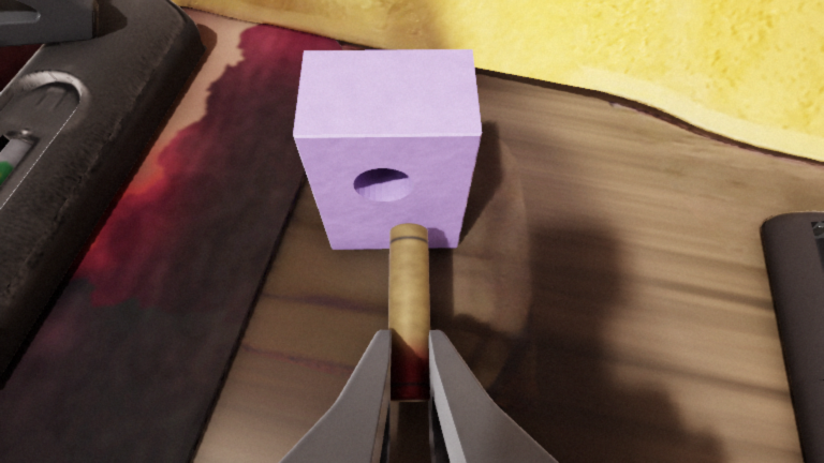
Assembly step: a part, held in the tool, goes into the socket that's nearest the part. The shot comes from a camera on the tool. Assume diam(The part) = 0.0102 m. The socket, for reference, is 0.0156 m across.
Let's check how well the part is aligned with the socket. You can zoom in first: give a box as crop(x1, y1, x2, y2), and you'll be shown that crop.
crop(250, 50, 550, 350)
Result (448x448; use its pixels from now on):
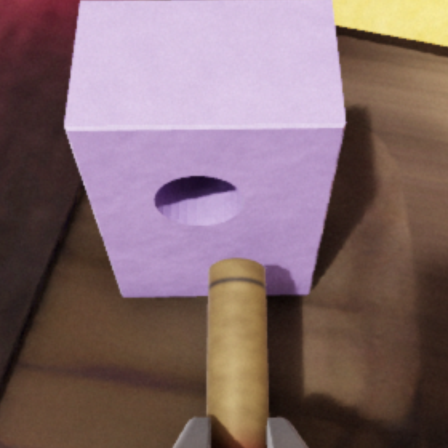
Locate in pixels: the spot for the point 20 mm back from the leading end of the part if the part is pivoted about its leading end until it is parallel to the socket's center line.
(238, 368)
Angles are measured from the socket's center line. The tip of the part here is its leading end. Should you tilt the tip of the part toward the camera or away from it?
away
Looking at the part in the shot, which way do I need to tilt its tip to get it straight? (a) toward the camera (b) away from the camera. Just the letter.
b
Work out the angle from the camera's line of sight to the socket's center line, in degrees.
57
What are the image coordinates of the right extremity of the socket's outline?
(244, 202)
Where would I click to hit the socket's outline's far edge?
(200, 225)
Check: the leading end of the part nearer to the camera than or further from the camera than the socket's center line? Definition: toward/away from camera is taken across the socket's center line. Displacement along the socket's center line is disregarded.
Further
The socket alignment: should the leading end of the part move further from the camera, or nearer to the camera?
Nearer
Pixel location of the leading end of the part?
(236, 262)
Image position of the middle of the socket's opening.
(199, 202)
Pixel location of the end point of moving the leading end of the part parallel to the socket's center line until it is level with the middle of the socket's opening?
(236, 226)
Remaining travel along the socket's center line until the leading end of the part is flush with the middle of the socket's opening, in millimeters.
8 mm
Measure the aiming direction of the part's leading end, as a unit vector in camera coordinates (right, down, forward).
[-0.01, -0.91, 0.40]
